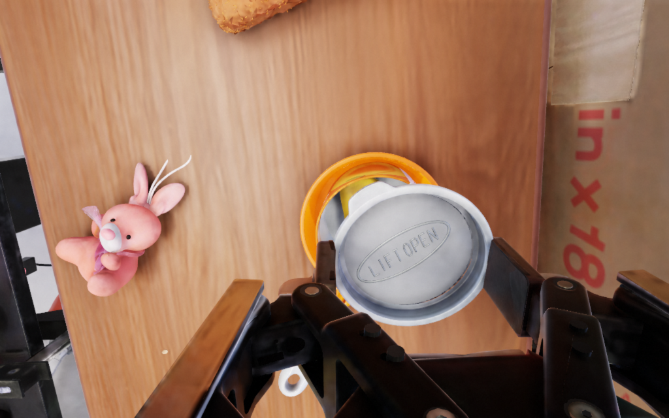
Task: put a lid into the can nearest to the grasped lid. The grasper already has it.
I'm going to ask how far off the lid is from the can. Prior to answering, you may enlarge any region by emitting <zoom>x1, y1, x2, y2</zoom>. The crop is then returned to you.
<zoom>270, 110, 530, 370</zoom>
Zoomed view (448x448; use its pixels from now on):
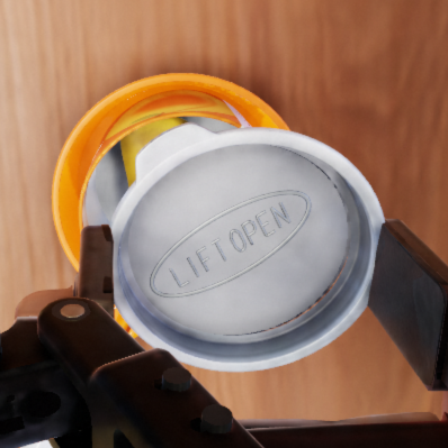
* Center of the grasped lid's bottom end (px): [237, 242]
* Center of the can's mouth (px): [185, 216]
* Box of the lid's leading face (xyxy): [116, 128, 360, 340]
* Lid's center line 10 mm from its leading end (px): [245, 263]
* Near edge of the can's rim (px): [158, 117]
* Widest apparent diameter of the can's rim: 207 px
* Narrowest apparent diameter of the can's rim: 194 px
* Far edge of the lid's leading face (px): [260, 337]
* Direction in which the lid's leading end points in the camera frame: [-0.01, -0.40, 0.92]
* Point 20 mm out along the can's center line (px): [188, 239]
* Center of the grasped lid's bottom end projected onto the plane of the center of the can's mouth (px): [223, 202]
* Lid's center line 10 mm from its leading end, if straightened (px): [243, 256]

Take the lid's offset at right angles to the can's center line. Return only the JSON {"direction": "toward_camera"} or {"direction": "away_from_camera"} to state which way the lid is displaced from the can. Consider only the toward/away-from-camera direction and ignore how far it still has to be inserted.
{"direction": "toward_camera"}

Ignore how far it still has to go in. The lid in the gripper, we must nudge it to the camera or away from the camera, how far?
Away from the camera, 1.3 mm.

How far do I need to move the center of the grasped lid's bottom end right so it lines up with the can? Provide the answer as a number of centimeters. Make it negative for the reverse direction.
-1.19

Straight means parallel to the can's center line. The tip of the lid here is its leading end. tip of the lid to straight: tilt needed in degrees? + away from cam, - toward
+11°
